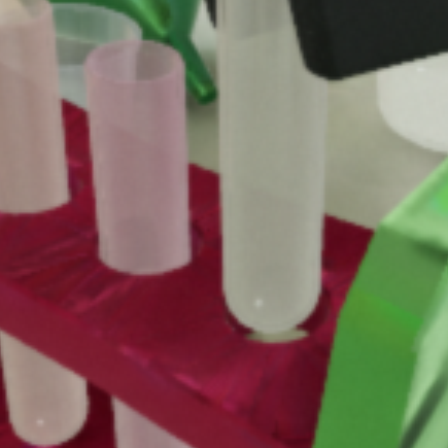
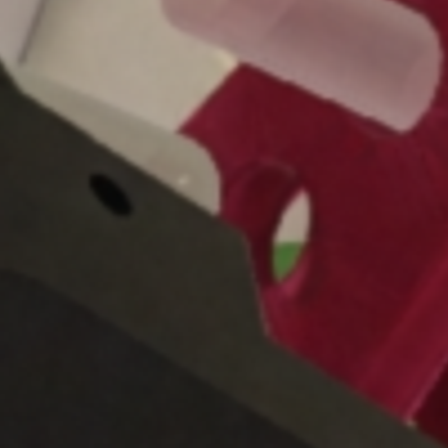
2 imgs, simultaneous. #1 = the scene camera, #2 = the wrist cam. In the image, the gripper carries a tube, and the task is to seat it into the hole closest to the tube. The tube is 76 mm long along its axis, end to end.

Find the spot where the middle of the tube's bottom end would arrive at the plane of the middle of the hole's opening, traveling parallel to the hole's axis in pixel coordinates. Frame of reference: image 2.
[219, 211]
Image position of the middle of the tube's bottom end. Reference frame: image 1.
[272, 320]
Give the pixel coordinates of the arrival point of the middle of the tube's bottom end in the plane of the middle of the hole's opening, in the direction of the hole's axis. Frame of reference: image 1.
[272, 335]
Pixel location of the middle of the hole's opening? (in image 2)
[256, 224]
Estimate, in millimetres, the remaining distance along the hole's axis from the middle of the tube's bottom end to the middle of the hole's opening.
2.4 mm
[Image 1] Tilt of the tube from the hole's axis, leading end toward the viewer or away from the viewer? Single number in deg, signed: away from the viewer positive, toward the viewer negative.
1
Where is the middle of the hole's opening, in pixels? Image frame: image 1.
[278, 305]
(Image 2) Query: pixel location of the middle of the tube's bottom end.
[203, 205]
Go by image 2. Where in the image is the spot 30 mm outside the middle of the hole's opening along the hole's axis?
[35, 136]
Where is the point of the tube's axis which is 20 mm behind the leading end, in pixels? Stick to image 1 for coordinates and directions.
[273, 185]
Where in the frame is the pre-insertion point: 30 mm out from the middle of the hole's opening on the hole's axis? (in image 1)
[283, 100]
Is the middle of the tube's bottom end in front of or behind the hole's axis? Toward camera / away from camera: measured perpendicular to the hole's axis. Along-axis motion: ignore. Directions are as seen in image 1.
in front
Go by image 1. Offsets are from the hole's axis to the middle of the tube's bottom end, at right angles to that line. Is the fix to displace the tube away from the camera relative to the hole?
Yes
